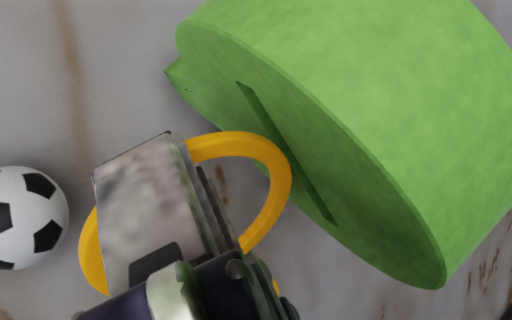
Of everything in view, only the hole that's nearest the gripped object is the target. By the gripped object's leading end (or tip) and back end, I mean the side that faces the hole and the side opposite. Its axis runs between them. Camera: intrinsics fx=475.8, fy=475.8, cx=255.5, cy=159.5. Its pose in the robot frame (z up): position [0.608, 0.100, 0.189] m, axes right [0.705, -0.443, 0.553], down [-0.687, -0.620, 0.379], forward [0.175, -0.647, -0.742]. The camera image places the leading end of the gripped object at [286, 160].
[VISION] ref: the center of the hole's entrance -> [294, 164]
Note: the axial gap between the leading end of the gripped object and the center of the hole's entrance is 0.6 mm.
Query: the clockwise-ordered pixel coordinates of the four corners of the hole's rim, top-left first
[234, 79], [252, 88], [341, 230], [324, 218]
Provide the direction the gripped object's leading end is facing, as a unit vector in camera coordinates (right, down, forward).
[0.83, -0.56, 0.10]
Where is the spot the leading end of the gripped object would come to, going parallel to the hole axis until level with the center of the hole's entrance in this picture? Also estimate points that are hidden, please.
[288, 158]
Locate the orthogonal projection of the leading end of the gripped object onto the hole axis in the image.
[293, 166]
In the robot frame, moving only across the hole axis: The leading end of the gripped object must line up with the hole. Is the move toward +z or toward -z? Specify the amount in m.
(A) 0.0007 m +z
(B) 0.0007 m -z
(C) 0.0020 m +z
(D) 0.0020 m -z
C
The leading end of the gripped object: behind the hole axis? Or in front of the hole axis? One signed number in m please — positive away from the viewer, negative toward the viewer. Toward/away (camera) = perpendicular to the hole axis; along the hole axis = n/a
0.0004
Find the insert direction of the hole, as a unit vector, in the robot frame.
[1.00, 0.00, 0.00]
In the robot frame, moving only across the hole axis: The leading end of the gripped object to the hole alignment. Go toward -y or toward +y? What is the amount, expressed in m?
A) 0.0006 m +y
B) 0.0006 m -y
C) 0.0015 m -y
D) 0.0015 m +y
C
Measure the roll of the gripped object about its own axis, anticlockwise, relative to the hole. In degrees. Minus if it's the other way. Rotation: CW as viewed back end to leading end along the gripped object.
-15
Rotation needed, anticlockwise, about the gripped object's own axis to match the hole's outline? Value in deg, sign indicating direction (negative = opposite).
15
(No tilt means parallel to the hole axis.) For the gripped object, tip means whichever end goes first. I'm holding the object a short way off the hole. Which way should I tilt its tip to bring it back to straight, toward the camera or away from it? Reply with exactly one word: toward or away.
away
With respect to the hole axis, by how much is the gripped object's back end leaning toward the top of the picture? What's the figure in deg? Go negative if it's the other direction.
10
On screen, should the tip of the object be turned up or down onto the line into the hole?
up
